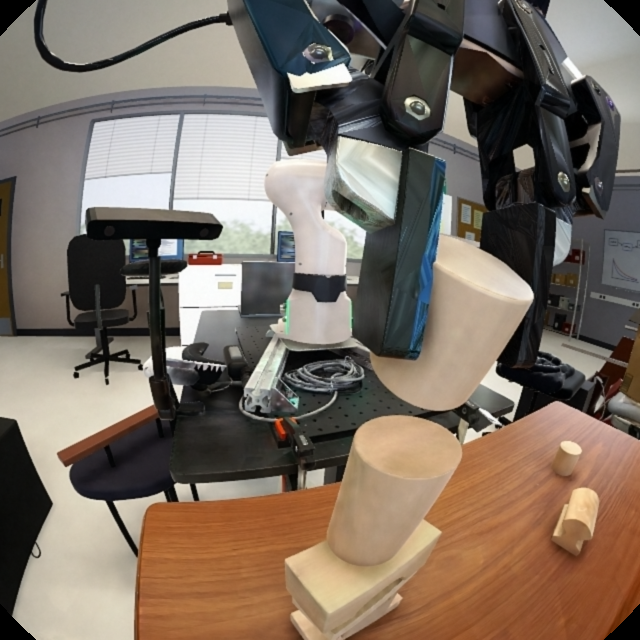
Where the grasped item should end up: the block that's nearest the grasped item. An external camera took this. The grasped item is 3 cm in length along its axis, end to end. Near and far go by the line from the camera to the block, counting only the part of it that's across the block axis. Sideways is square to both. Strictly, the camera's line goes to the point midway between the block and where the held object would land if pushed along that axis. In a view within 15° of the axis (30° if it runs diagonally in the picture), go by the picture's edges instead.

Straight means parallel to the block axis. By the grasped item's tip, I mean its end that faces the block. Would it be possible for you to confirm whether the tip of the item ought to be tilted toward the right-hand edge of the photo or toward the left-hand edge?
It ought to be tilted toward the right-hand edge.
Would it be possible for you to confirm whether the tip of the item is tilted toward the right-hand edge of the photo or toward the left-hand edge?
It is tilted toward the left-hand edge.
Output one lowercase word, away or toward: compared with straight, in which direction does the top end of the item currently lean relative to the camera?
toward
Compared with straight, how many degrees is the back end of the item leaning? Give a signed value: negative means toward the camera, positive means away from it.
-19.2°
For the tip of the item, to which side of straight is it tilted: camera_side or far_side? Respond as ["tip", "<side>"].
["tip", "far_side"]
